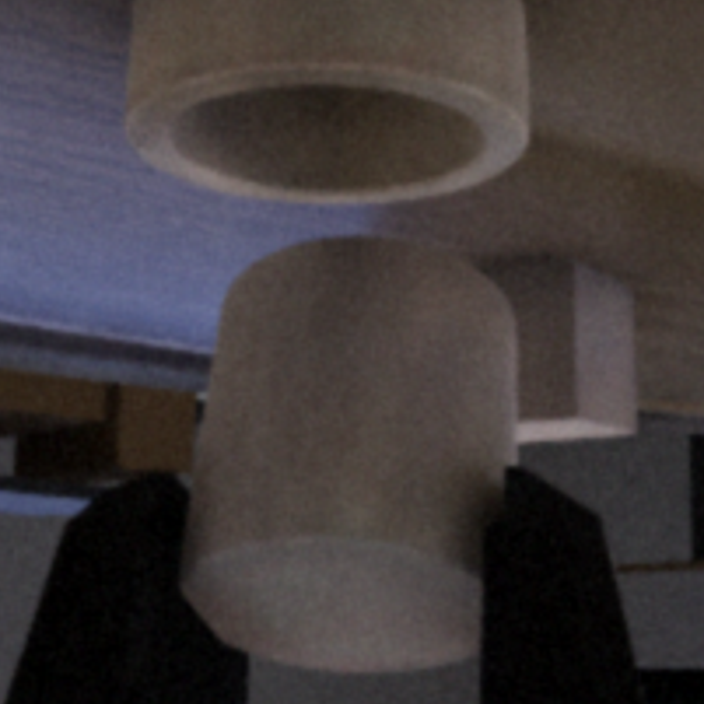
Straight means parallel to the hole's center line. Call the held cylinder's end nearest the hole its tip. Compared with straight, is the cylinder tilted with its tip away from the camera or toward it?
It's tilted with its tip away from the camera.
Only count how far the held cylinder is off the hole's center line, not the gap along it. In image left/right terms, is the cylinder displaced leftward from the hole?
No
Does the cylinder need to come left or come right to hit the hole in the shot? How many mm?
Left, 5 mm
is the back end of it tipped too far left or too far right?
left
